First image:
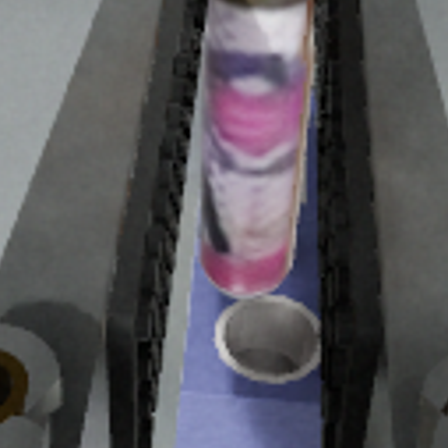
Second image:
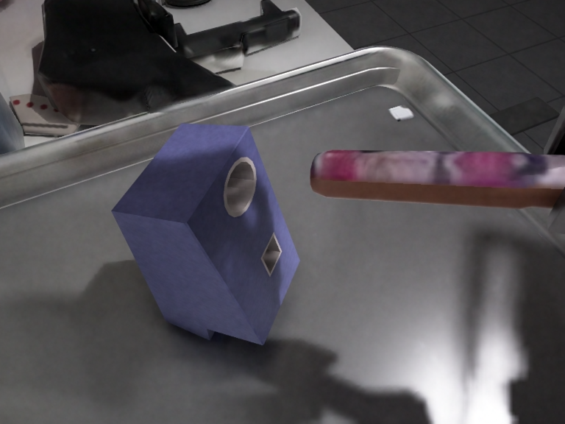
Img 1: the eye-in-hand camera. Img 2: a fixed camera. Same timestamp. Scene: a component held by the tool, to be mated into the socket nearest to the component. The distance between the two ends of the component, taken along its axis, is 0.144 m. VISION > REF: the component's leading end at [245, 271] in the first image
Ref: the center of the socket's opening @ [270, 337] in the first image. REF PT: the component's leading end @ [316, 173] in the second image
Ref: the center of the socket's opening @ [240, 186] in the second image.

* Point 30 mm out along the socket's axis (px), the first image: [288, 249]
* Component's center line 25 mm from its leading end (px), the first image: [250, 186]
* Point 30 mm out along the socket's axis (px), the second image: [323, 196]
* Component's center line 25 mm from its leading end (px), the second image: [395, 175]
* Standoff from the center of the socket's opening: 26 mm
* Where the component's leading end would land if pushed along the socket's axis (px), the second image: [247, 166]
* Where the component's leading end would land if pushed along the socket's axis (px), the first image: [232, 346]

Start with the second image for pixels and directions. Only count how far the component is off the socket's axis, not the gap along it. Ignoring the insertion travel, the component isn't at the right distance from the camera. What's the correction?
Bring it closer to the camera.

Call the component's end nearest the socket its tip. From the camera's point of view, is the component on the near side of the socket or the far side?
The far side.

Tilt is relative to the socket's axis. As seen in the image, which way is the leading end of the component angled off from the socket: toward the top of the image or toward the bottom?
bottom

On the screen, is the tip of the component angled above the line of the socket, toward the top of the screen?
No

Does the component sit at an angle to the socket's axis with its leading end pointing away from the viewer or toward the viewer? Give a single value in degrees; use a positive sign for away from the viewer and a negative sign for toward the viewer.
-2
